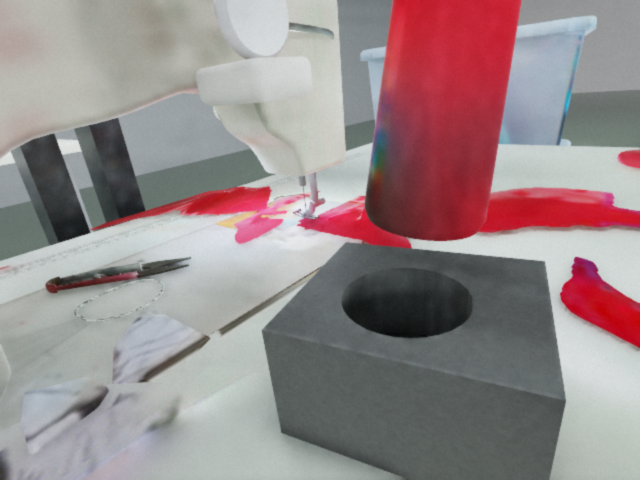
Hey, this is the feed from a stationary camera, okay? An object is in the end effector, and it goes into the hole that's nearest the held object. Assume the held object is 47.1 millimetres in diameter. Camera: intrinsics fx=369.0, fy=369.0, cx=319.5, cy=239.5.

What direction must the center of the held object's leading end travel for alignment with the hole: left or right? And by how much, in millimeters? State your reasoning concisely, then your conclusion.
Bottom at x=421, y=217, hole at x=405, y=297
Gap along the axis ≈ 24.2 mm
Pushed straight in, it lands at x=421, y=270
Its miss has a component of 16.4 px right
Scale that way ≈ 2.53 px/mm
Offset = 16.4 / 2.53 = 6.5 mm
=> Left, 6.5 mm
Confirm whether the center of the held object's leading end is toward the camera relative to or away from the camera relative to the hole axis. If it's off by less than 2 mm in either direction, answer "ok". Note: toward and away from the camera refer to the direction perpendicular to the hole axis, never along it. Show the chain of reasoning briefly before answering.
Bottom at x=421, y=217, hole at x=405, y=297
Gap along the axis ≈ 24.2 mm
Pushed straight in, it lands at x=421, y=270
Its miss has a component of 27.4 px away from the camera
Scale that way ≈ 1.23 px/mm
Offset = 27.4 / 1.23 = 22.3 mm
=> Away
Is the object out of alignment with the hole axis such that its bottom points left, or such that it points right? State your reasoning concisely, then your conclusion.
Bottom at x=421, y=217
50 mm back along its center line: x=441, y=84
If it were straight, that would be at x=423, y=85
The difference has a component of 18.8 px right
At about 2.98 px/mm, that's 18.8 / 2.98 = 6.3 mm
Its tail end leans asin(6.3 / 50) = 7° that way, so its bottom points left
=> Left
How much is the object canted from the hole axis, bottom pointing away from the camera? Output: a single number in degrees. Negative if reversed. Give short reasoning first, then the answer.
If it were straight, the object would be seen about 70° from end-on
It's seen about 69° from end-on
Its tail end leans 70 - 69 = 1° toward the camera, so its bottom points away from the camera
=> 1
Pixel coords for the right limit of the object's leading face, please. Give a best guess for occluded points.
x=481, y=223
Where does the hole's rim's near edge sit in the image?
x=403, y=337
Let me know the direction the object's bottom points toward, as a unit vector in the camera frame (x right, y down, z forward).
[-0.02, 0.90, 0.43]
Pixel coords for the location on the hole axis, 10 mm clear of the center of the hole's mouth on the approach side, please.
x=404, y=274
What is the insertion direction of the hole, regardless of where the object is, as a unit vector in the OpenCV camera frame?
[0.10, 0.92, 0.38]
